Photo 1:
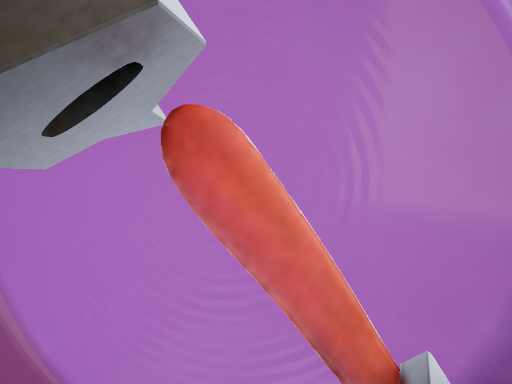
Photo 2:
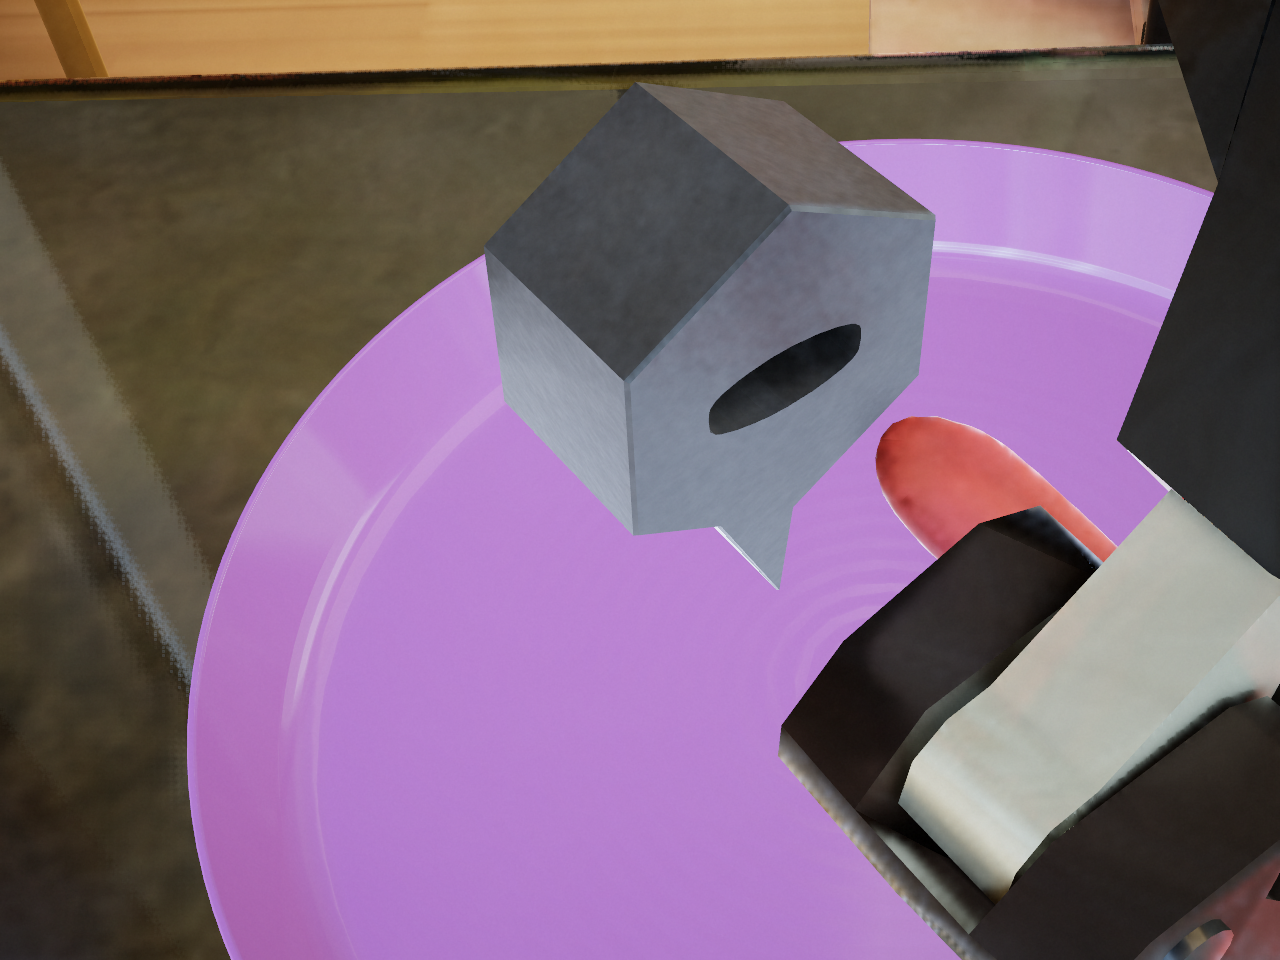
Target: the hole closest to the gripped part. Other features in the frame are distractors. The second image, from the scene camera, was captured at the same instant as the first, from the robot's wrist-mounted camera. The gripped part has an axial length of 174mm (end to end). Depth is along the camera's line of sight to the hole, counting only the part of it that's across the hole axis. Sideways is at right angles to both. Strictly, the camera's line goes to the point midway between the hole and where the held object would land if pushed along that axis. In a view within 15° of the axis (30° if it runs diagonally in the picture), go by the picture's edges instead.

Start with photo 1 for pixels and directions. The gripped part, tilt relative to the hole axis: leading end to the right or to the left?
left

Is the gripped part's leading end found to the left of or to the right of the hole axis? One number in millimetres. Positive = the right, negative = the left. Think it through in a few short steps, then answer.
Leading end at (173, 108), hole at (92, 100)
Gap along the axis ≈ 8.7 mm
Pushed straight in, it lands at (151, 75)
Its miss has a component of 63.3 px to the right
Scale that way ≈ 4.87 px/mm
Offset = 63.3 / 4.87 = 13.0 mm
Answer: +13.0

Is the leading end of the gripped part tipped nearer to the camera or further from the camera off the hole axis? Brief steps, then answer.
If it were straight, the gripped part would be seen about 72° from end-on
It's seen about 78° from end-on
Its rear end leans 78 - 72 = 6° further from the camera, so its leading end points nearer to the camera
Answer: nearer

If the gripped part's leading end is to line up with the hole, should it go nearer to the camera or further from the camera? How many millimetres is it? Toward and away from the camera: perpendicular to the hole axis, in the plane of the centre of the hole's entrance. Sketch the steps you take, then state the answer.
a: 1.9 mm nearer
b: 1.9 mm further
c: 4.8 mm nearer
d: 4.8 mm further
Photo 1: leading end at (173, 108), hole at (92, 100)
Photo 2: leading end at (893, 424), hole at (786, 379)
Let g be the gap along the axis, d the offset away from photo 1's camera, and s the offset to the right in photo 1
s ≈ 13.0 mm
In photo 1 it looks 9.6 mm out along the axis: 0.92 g + 0.38 d - 0.02 s = 9.6
In photo 2 it looks -4.8 mm across the axis (down is positive): 0.76 d - 0.65 s = -4.8
Solving: g = 8.7 mm, d = 4.8 mm
Answer: c
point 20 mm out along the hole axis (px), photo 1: (145, 183)
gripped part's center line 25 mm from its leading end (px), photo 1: (241, 206)
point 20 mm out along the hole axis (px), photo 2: (890, 471)
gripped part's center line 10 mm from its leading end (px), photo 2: (944, 474)
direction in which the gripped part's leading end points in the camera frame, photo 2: [-0.58, -0.65, 0.48]
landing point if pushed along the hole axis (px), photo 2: (850, 387)

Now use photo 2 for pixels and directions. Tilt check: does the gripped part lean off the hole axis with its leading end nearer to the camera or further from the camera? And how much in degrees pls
5° nearer

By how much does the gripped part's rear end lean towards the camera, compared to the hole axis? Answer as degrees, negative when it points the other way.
-5
